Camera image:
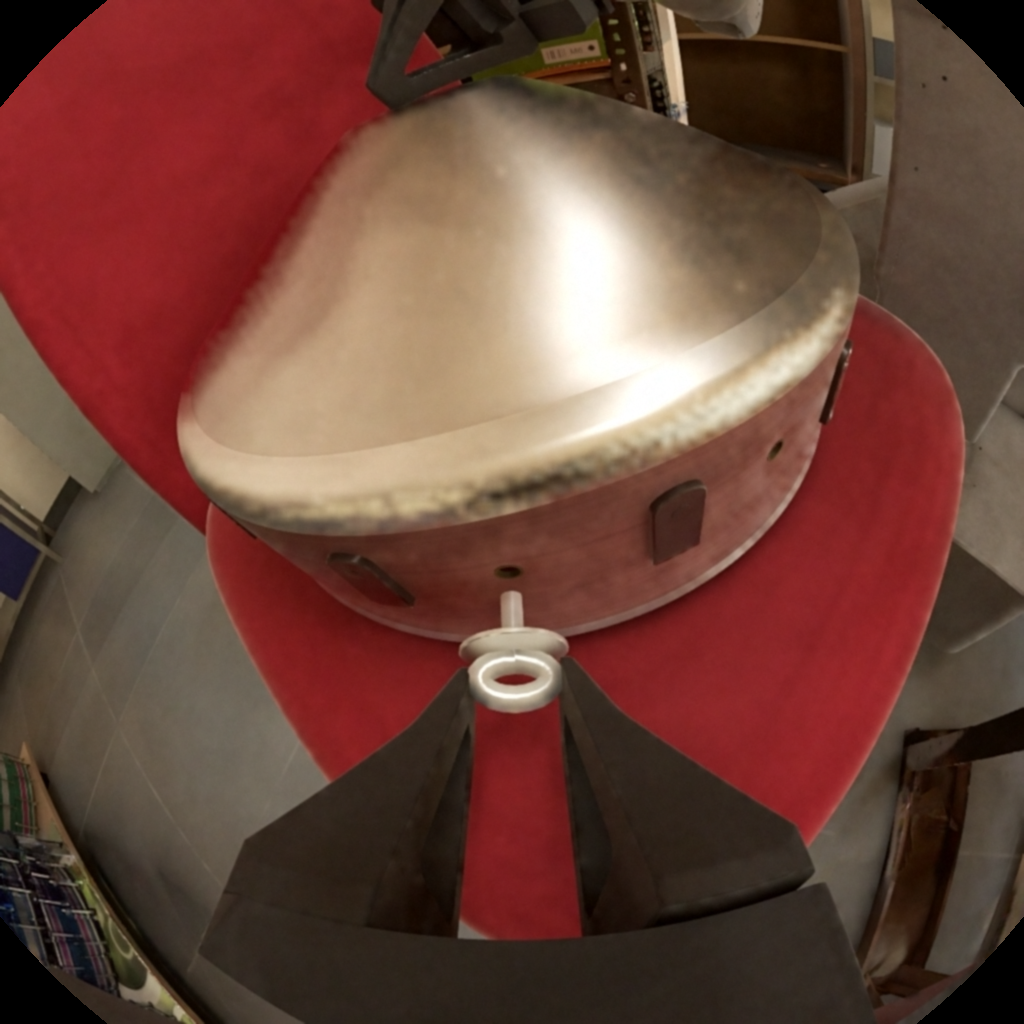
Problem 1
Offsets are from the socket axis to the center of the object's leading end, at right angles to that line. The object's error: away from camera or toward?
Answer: Away from the camera.
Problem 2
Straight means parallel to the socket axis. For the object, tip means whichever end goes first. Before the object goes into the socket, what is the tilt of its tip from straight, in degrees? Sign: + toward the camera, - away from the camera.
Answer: -6°
